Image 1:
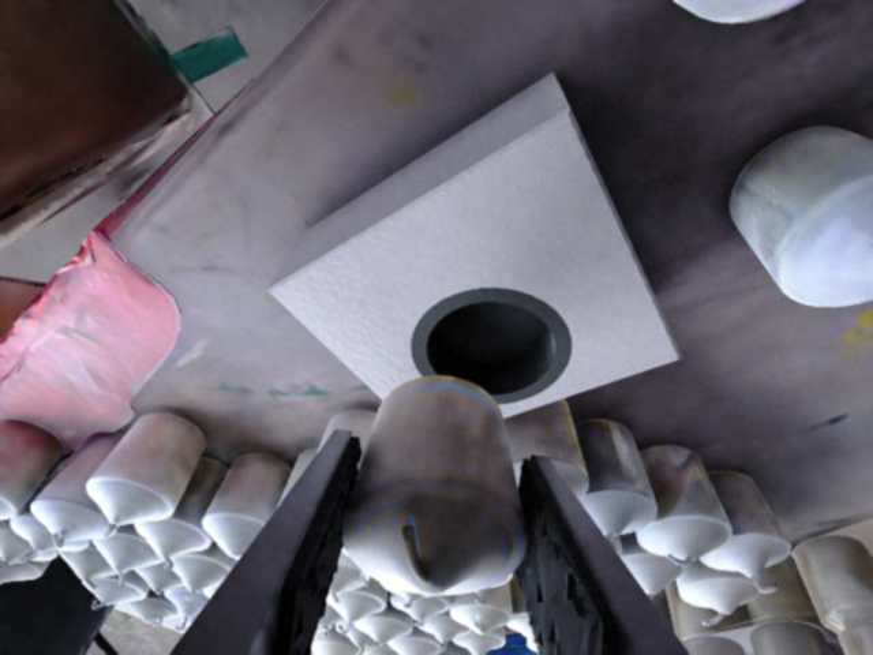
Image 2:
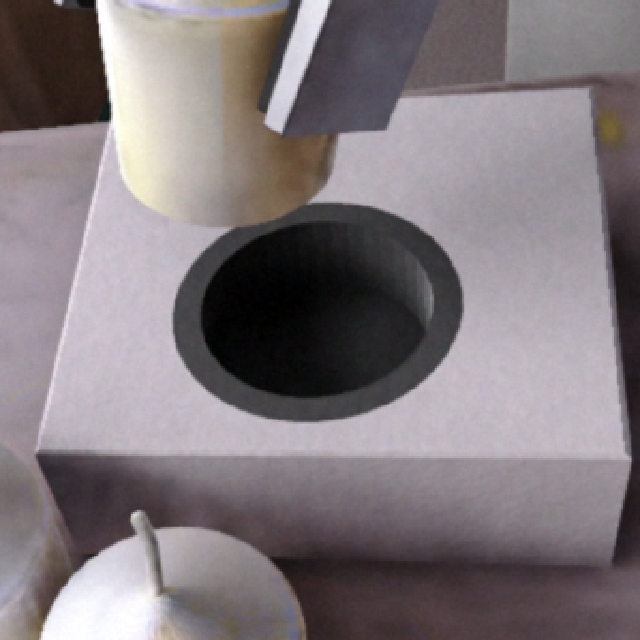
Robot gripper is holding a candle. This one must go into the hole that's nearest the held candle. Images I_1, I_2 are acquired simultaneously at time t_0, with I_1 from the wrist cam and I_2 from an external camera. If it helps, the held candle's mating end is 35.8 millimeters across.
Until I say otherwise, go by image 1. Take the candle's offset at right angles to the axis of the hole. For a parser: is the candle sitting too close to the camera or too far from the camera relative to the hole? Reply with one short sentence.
It is too far from the camera.
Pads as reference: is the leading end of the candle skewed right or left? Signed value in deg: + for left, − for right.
-0.1
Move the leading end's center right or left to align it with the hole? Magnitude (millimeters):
13.8 mm right
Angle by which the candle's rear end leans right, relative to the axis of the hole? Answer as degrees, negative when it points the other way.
1.7
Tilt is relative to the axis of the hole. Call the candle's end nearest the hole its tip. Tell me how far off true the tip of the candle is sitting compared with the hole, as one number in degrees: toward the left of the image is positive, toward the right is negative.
1.7°
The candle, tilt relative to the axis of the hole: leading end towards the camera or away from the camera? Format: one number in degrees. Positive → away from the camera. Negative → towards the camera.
8.6
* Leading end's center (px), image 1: (440, 420)
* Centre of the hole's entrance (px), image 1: (489, 352)
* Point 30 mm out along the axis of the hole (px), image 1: (491, 430)
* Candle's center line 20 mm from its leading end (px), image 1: (436, 479)
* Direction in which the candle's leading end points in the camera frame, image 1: [0.05, -0.53, 0.85]
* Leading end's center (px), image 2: (227, 167)
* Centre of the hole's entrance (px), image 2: (314, 305)
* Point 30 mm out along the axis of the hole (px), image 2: (298, 176)
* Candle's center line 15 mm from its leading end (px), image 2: (225, 87)
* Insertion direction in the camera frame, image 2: [0.17, 0.60, 0.79]
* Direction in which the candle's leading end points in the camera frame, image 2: [0.05, 0.68, 0.73]
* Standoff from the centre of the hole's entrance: 26.6 mm
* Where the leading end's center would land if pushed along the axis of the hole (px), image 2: (247, 279)
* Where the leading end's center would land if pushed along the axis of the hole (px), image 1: (446, 353)
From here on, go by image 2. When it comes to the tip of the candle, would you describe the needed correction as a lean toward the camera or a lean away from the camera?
Away
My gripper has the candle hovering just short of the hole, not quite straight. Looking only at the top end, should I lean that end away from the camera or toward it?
Toward the camera.
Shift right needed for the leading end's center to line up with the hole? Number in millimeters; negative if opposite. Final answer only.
10.8
